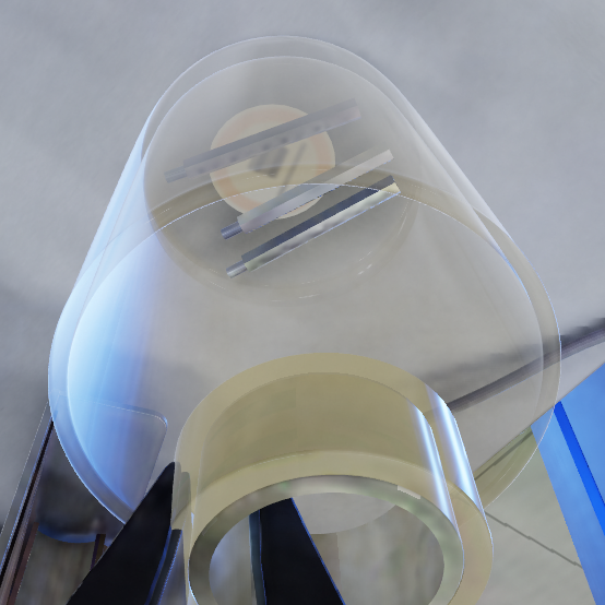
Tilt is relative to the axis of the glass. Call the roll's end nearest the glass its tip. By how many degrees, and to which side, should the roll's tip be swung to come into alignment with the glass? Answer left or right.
2.1 degrees, left
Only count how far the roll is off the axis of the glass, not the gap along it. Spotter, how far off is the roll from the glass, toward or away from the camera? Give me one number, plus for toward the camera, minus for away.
-3.0 mm
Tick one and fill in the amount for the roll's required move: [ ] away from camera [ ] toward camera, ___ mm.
Toward camera, 3.0 mm
